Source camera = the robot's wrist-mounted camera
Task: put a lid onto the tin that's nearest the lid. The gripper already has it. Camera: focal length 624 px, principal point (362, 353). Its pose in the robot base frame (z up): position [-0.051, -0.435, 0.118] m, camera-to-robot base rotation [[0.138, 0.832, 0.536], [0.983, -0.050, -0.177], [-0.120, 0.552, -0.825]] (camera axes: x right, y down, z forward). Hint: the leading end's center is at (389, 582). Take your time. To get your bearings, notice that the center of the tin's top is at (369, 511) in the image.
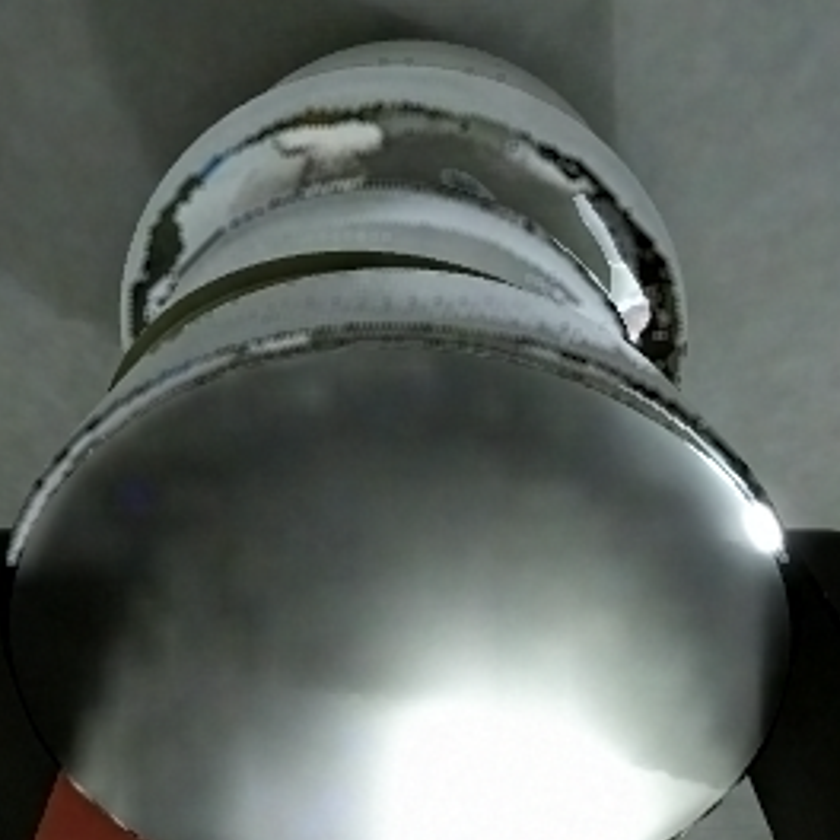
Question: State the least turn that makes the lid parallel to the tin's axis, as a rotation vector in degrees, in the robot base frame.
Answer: [6, 10, 0]

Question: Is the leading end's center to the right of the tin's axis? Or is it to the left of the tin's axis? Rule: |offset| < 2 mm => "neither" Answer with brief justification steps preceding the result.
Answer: Leading end at (389, 582), tin at (369, 511)
Gap along the axis ≈ 8.5 mm
Pushed straight on, it lands at (396, 516)
Its miss has a component of 27.0 px to the right
Scale that way ≈ 9.18 px/mm
Offset = 27.0 / 9.18 = 2.9 mm
Answer: Right

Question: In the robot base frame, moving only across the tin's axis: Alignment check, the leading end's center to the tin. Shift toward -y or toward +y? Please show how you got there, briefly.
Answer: Move to the right ≈ -2.9 mm, along [0.20, 0.98, 0.00]
Move further from the camera ≈ -0.3 mm, along [0.98, -0.20, 0.00]
y: -2.9 × 0.98 + -0.3 × -0.2 = -2.8 mm
Answer: -y

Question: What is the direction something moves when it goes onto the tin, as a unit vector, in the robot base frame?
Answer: [0.00, 0.00, -1.00]

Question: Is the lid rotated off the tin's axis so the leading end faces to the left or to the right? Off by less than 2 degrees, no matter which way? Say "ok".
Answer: Left

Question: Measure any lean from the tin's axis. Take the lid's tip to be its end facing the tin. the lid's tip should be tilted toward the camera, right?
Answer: yes

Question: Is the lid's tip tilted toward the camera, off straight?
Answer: No.

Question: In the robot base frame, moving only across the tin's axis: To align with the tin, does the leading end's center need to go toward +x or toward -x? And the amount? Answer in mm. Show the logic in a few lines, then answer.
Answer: Move to the right ≈ -2.9 mm, along [0.20, 0.98, 0.00]
Move further from the camera ≈ -0.3 mm, along [0.98, -0.20, 0.00]
x: -2.9 × 0.2 + -0.3 × 0.98 = -0.9 mm
Answer: 0.9 mm -x

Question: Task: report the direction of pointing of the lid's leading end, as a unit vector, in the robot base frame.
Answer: [0.17, -0.10, -0.98]
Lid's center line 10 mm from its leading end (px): (390, 670)
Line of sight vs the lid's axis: 43 degrees
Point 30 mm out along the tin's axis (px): (321, 838)
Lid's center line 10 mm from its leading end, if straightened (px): (379, 683)
